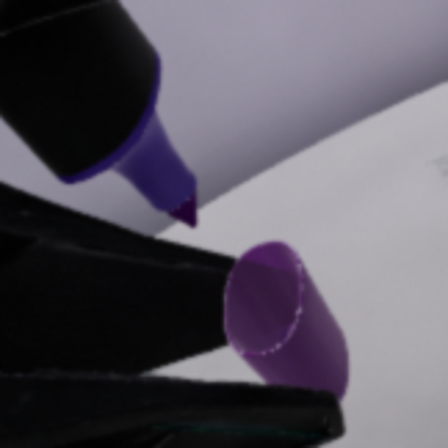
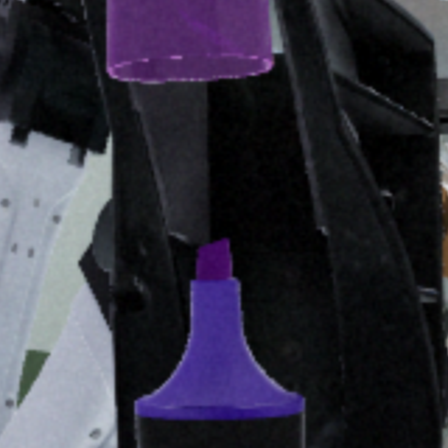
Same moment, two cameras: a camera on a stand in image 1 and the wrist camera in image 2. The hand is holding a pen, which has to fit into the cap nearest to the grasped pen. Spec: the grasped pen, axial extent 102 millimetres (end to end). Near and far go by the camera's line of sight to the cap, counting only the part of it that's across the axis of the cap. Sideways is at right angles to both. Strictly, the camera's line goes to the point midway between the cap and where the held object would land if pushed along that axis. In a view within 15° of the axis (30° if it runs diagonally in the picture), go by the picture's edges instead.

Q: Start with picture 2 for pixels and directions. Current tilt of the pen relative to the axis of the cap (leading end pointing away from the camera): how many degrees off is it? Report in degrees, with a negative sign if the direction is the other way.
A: -2.2
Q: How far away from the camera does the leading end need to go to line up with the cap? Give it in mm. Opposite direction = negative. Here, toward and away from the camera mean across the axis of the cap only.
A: 0.5
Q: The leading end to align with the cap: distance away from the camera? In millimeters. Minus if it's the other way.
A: 0.5
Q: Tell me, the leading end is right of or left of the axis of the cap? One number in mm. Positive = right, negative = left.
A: 3.1
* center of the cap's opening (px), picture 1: (262, 295)
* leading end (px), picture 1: (195, 217)
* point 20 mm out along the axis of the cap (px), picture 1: (217, 233)
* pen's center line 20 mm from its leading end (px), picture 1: (129, 137)
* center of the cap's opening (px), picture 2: (189, 68)
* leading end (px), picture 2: (213, 238)
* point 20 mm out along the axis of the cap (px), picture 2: (193, 188)
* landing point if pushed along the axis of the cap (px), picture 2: (208, 67)
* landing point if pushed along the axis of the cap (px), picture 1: (263, 308)
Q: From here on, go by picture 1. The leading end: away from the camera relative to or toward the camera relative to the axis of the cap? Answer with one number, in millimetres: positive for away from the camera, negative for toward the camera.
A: -2.8
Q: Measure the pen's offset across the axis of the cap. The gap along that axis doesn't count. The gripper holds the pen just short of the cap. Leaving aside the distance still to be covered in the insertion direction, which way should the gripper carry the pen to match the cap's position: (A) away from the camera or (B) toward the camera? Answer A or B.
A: A
